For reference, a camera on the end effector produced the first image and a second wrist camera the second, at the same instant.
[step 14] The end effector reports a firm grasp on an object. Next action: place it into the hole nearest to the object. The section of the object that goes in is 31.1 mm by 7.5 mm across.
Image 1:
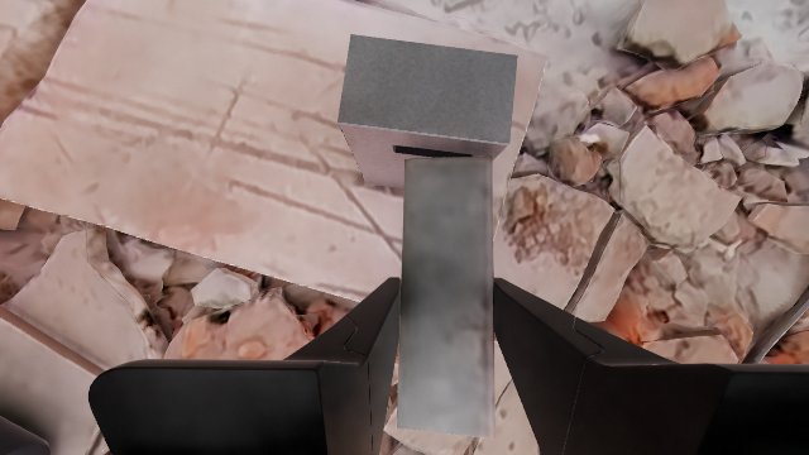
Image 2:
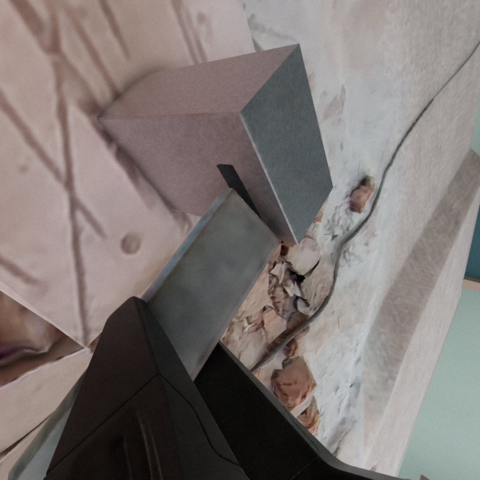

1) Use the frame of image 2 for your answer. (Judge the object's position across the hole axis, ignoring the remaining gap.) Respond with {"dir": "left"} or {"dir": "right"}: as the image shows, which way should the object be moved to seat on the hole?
{"dir": "left"}
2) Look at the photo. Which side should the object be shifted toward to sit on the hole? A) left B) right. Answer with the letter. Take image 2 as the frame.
A
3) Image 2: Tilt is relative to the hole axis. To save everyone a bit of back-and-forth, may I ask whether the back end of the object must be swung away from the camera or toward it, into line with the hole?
Toward
